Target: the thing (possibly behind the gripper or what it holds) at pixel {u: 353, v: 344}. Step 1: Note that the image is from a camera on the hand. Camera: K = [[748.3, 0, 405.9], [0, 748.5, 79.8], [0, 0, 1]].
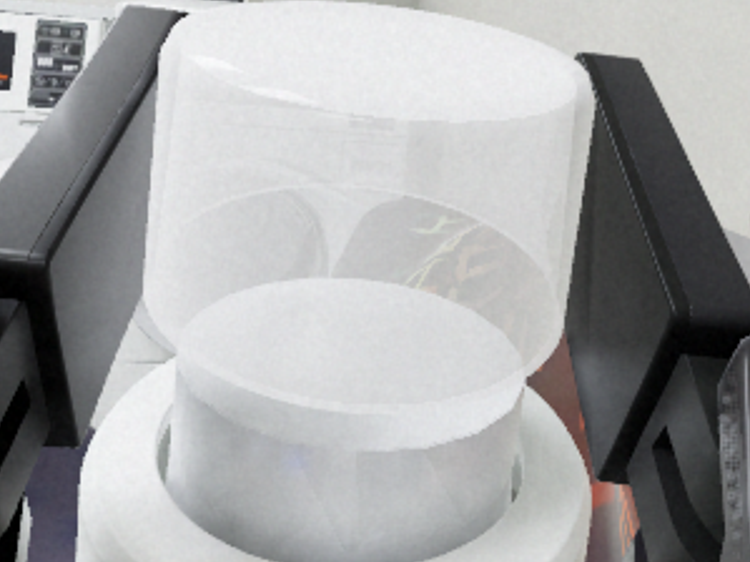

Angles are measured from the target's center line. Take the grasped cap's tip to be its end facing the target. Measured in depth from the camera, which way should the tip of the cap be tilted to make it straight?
Toward the camera
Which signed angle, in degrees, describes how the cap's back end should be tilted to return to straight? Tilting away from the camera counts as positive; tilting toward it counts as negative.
+8°
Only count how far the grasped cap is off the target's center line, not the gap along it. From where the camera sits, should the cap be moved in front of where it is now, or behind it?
behind
